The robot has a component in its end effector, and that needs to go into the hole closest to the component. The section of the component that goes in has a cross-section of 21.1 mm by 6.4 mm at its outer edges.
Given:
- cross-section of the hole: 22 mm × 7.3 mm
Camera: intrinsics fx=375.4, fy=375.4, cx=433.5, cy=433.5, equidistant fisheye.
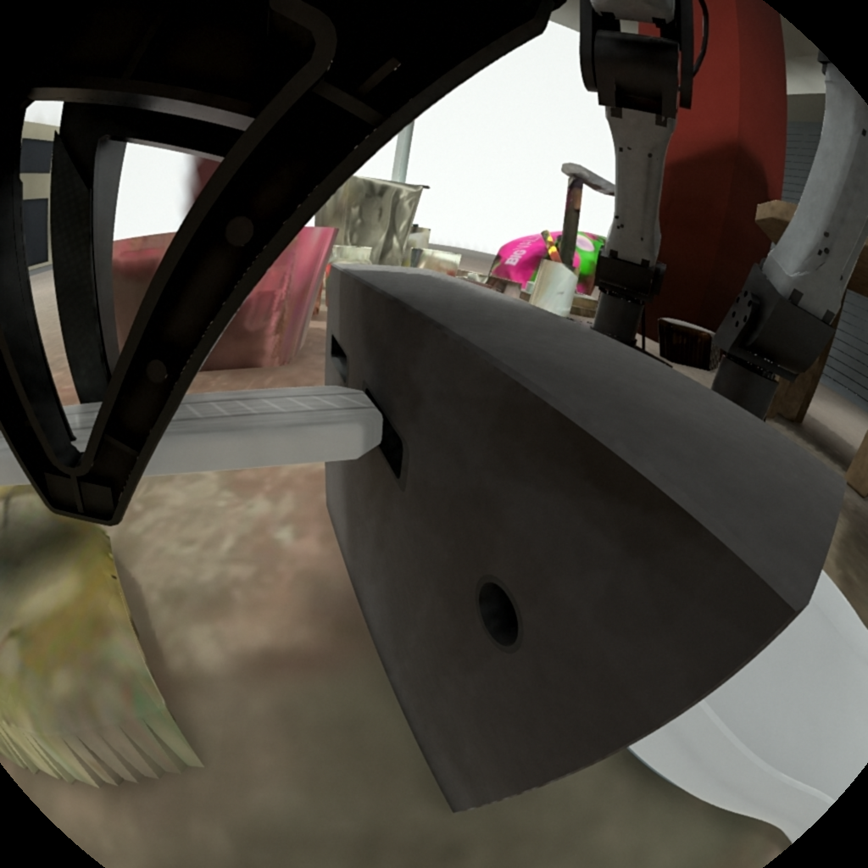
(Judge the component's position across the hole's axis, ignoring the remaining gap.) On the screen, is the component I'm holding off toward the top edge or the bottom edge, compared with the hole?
top

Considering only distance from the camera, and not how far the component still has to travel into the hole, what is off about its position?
It is too far from the camera
